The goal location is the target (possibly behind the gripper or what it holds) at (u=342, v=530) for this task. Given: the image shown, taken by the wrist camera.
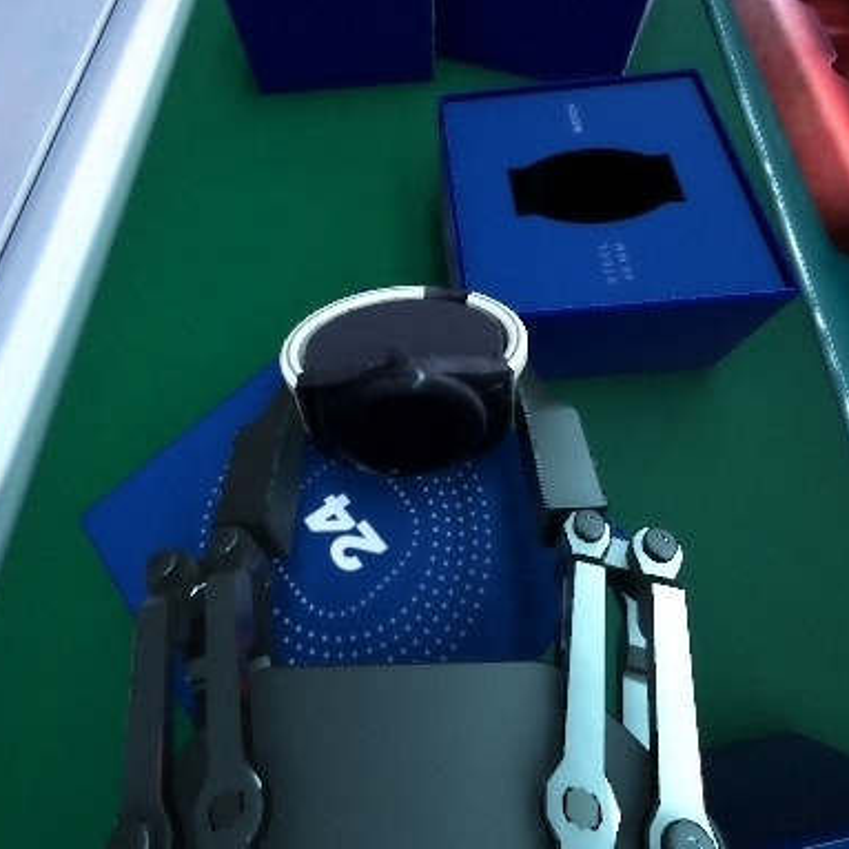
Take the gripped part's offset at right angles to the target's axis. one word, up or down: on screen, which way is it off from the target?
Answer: up
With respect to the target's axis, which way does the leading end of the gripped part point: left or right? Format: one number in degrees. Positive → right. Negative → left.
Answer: 1.8
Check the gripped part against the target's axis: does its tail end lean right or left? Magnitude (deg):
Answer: left, 1.8°
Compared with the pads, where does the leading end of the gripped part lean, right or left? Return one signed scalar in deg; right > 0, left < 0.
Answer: -0.2
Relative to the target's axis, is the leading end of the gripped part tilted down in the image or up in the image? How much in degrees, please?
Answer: down, 24.3°
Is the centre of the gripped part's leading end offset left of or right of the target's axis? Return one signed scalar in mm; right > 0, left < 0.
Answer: 22.9
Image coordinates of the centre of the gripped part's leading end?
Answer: [413, 469]
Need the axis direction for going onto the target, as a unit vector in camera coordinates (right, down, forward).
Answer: [0.08, 0.45, 0.89]
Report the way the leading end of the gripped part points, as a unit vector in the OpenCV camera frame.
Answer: [0.11, 0.78, 0.62]
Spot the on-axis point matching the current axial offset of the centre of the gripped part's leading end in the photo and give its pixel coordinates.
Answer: [335, 526]
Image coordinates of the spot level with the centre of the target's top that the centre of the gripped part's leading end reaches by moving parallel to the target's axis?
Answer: [415, 477]
